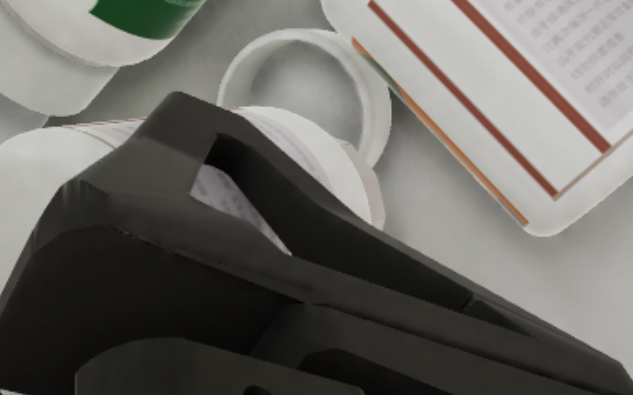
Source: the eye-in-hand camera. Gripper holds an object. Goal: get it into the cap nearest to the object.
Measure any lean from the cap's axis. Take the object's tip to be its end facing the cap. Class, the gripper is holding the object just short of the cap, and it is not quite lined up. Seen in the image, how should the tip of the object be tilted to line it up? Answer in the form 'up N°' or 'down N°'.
up 3°
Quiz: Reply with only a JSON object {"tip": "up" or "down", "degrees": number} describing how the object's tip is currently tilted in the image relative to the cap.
{"tip": "down", "degrees": 3}
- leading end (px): (314,208)
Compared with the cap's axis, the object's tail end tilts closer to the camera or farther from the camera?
farther
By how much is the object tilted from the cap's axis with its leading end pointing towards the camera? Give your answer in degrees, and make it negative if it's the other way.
+5
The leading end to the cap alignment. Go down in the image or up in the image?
up
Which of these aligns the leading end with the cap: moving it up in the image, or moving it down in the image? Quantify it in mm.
up, 20.9 mm
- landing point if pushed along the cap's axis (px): (331,201)
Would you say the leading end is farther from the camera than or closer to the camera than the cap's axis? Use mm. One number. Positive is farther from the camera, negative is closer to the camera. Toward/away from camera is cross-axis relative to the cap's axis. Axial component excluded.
-3.4
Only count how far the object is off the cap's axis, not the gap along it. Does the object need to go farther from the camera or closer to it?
Farther from the camera, by 3.4 mm.
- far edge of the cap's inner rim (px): (225,141)
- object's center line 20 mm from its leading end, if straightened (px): (273,227)
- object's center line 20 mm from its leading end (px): (265,223)
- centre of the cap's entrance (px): (289,118)
